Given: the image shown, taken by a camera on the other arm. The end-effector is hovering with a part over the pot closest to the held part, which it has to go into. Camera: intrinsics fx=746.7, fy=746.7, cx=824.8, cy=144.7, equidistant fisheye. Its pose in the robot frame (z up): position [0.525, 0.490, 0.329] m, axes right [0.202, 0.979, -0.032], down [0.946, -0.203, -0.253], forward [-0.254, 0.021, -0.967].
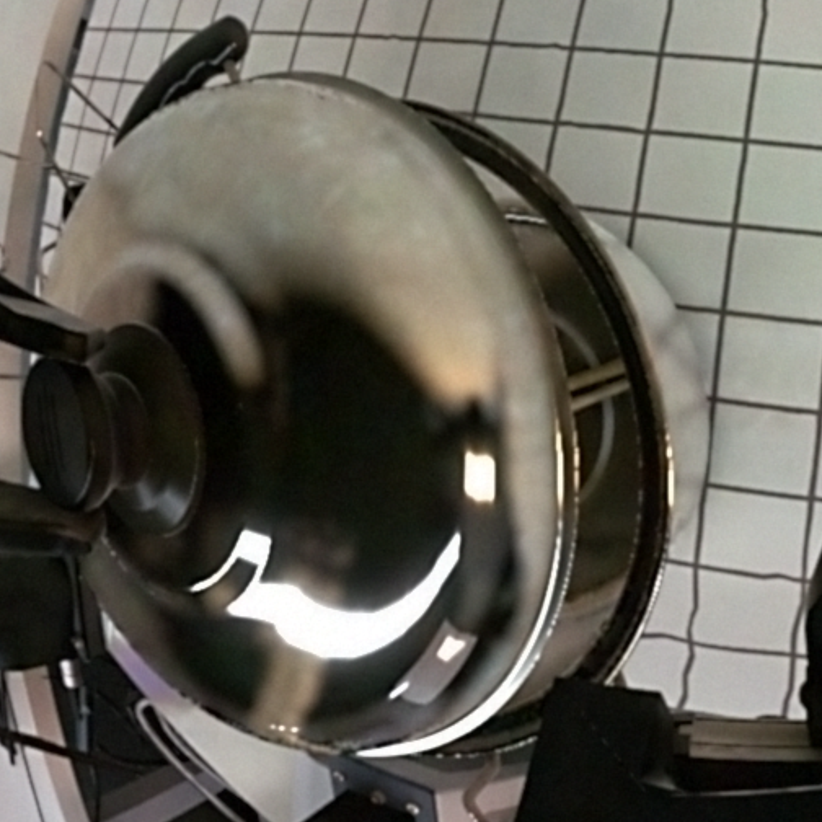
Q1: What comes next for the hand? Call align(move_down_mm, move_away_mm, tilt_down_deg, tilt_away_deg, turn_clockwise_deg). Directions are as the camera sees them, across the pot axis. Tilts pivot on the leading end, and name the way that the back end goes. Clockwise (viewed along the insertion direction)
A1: align(7.9, -12.2, -1, 1, 0)
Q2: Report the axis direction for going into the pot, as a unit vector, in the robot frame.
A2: [0.00, 0.00, -1.00]
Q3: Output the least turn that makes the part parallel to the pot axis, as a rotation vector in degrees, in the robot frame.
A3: [1, -1, 0]
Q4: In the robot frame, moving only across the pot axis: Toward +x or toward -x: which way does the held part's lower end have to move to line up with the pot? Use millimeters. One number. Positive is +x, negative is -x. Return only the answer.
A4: 7.5
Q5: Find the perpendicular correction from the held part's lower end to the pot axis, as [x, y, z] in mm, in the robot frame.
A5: [7.5, 12.5, 0.0]
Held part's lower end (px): (255,421)
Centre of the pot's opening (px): (336,438)
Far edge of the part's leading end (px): (79,434)
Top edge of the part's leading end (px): (235,84)
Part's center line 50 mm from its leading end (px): (133,429)
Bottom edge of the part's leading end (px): (350,752)
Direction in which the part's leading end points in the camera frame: [0.01, 0.25, 0.97]
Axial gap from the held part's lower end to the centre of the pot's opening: 25.3 mm
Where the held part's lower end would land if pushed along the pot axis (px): (306,417)
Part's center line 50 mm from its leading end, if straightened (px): (131,427)
